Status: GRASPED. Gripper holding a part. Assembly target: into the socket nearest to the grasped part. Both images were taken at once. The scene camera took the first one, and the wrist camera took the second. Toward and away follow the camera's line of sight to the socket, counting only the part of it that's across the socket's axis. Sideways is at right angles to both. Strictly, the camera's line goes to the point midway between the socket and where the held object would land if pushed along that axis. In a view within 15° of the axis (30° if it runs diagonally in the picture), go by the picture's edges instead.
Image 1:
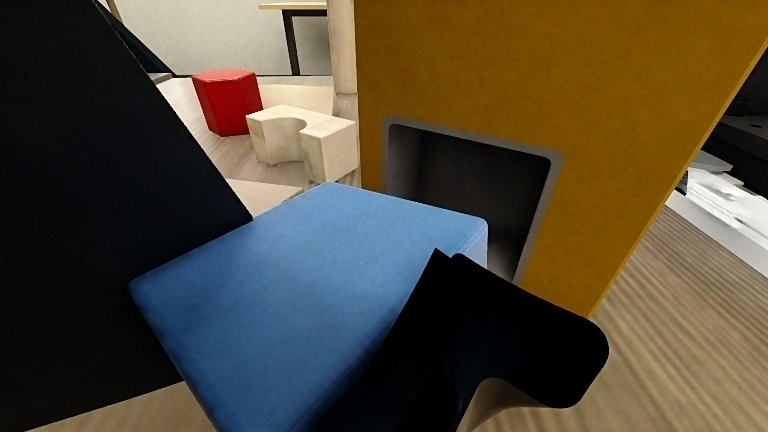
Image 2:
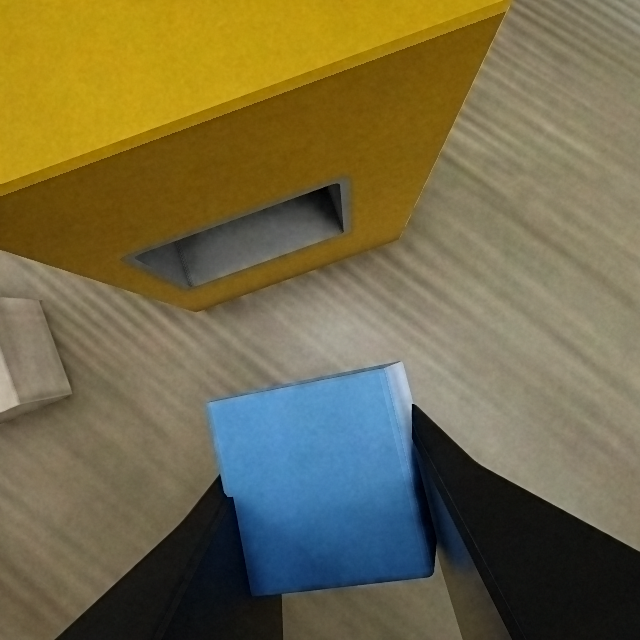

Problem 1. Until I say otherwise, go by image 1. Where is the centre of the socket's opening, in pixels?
(451, 205)
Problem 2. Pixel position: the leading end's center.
(402, 271)
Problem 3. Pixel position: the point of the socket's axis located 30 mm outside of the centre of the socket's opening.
(384, 289)
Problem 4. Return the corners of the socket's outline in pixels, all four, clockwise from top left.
(387, 121), (557, 159), (510, 284), (386, 234)
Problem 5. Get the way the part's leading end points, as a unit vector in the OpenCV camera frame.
[0.65, -0.44, 0.62]
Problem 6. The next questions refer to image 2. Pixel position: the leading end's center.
(313, 379)
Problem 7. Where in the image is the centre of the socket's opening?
(255, 243)
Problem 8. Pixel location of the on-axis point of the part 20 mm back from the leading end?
(336, 492)
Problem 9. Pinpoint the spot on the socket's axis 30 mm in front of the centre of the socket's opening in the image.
(307, 392)
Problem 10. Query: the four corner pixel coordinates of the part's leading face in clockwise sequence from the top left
(201, 402), (262, 388), (402, 360), (389, 365)
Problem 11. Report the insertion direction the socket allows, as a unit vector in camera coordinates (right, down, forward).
[-0.33, -0.94, 0.09]
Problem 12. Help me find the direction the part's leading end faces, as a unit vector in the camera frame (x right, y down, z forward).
[-0.20, -0.98, 0.10]
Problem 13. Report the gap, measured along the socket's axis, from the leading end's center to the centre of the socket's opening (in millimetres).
27.9
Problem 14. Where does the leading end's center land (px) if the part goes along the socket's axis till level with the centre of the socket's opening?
(263, 234)
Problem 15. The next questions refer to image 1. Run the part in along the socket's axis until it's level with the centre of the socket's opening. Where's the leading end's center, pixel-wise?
(462, 195)
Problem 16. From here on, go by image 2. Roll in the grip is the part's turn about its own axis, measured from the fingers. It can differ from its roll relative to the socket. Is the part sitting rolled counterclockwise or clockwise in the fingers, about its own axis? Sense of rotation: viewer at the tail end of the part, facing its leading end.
counterclockwise
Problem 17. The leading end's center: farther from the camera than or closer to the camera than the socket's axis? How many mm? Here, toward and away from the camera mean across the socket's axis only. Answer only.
3.8 mm closer
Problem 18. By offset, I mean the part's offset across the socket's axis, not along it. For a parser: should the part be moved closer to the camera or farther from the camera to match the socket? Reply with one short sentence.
It should be moved farther from the camera.
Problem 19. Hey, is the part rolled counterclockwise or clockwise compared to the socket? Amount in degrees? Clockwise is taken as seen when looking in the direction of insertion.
10.7° counterclockwise
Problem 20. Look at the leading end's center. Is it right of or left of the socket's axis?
right
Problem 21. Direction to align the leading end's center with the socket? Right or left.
left
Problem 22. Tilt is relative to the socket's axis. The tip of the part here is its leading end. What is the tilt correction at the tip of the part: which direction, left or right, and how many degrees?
Left, 8.2°
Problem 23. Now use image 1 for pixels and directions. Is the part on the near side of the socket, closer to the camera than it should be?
Yes
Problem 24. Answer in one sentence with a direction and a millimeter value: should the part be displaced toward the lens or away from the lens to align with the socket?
It should be displaced 4.3 mm away from the lens.
